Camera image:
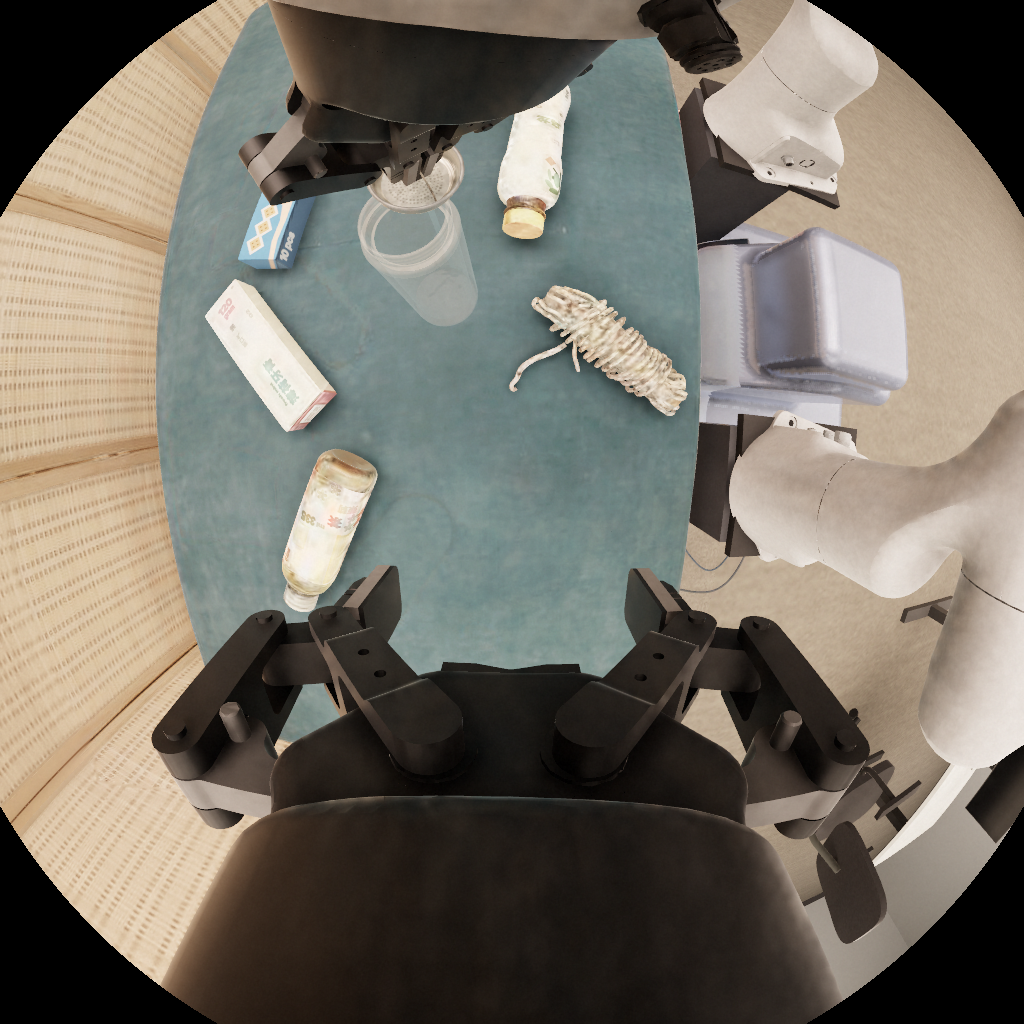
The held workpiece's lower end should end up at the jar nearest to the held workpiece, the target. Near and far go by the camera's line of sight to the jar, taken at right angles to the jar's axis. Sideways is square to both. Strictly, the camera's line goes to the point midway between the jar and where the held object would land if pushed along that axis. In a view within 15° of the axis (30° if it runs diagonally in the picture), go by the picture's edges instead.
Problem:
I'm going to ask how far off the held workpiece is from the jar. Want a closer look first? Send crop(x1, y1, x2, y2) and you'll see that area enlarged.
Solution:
crop(330, 80, 560, 310)
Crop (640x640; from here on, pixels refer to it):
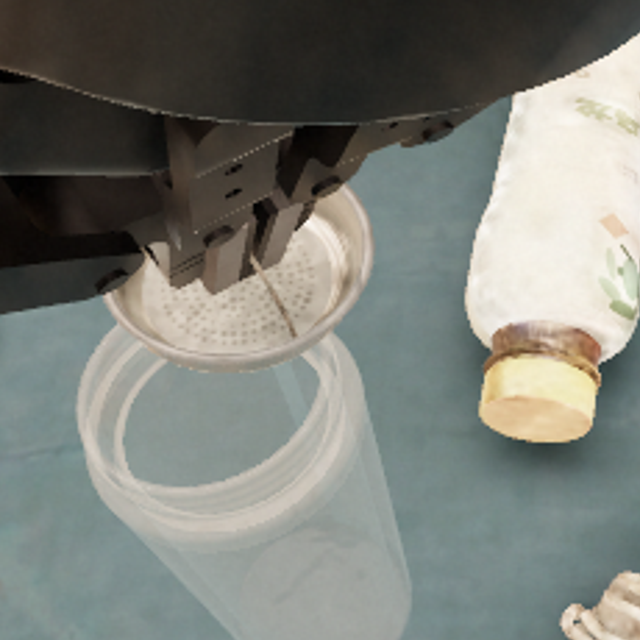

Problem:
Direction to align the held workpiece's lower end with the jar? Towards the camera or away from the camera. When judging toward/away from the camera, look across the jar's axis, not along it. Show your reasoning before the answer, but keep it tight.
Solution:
Bottom at x=237, y=283, jar at x=200, y=381
Gap along the axis ≈ 27.0 mm
Pushed straight in, it lands at x=262, y=342
Its miss has a component of 9.3 px away from the camera
Scale that way ≈ 3.56 px/mm
Offset = 9.3 / 3.56 = 2.6 mm
Answer: Towards

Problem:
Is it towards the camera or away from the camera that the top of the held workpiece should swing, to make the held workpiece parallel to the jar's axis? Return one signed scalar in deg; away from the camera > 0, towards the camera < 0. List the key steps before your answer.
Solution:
Bottom at x=237, y=283
10 mm back along its center line: x=236, y=260
If it were straight, that would be at x=227, y=258
The difference has a component of 5.4 px towards the camera
At about 3.8 px/mm, that's 5.4 / 3.8 = 1.4 mm
Its top leans asin(1.4 / 10) = 8° that way, so its bottom points away from the camera
Answer: 8

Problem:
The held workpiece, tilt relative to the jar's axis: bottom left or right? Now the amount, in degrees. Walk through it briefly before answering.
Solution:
Bottom at x=237, y=283
10 mm back along its center line: x=236, y=260
If it were straight, that would be at x=227, y=258
The difference has a component of 7.0 px right
At about 5.31 px/mm, that's 7.0 / 5.31 = 1.3 mm
Its top leans asin(1.3 / 10) = 7° that way, so its bottom points left
Answer: Left, 7 degrees

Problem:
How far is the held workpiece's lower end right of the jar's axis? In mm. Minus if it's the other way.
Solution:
15.7

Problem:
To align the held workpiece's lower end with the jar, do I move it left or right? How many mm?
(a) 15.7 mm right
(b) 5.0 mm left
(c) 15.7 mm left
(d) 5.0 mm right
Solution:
c
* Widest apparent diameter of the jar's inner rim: 245 px
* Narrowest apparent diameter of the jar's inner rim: 188 px
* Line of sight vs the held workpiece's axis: 28 degrees
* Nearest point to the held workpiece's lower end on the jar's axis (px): x=168, y=325
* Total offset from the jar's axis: 15.9 mm
